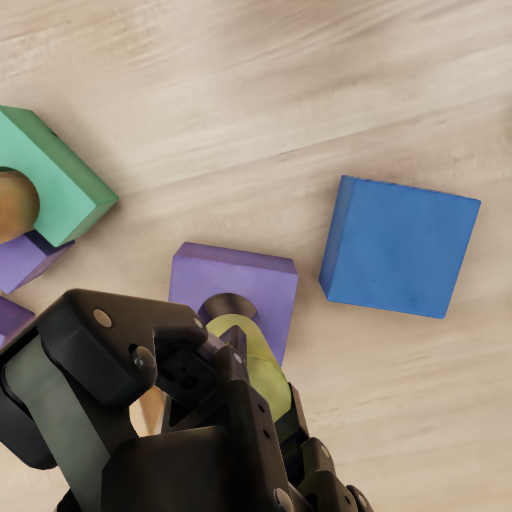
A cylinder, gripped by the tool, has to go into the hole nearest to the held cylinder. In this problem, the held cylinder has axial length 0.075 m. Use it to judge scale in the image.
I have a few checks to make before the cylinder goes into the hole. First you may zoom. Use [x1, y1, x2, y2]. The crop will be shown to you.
[190, 260, 320, 390]
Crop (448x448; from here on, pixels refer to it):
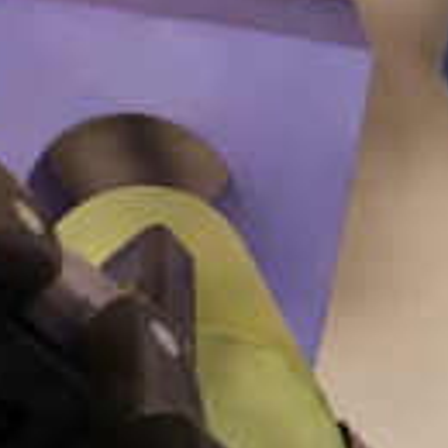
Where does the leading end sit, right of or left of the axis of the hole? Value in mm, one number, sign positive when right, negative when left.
4.0
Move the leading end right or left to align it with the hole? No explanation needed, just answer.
left
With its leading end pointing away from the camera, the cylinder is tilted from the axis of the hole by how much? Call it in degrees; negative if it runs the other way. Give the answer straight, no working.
12.5
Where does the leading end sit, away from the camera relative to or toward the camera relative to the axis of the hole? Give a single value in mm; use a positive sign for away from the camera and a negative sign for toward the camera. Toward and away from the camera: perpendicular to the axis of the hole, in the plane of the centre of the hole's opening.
5.3
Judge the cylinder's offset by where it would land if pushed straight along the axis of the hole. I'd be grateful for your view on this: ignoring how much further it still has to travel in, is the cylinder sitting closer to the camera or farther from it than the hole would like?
farther
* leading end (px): [141, 298]
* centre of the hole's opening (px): [131, 215]
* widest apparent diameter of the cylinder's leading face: 232 px
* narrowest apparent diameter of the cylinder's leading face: 222 px
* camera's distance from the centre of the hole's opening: 24.9 cm
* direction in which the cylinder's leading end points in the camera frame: [-0.13, -0.07, 0.99]
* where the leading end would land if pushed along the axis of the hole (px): [149, 245]
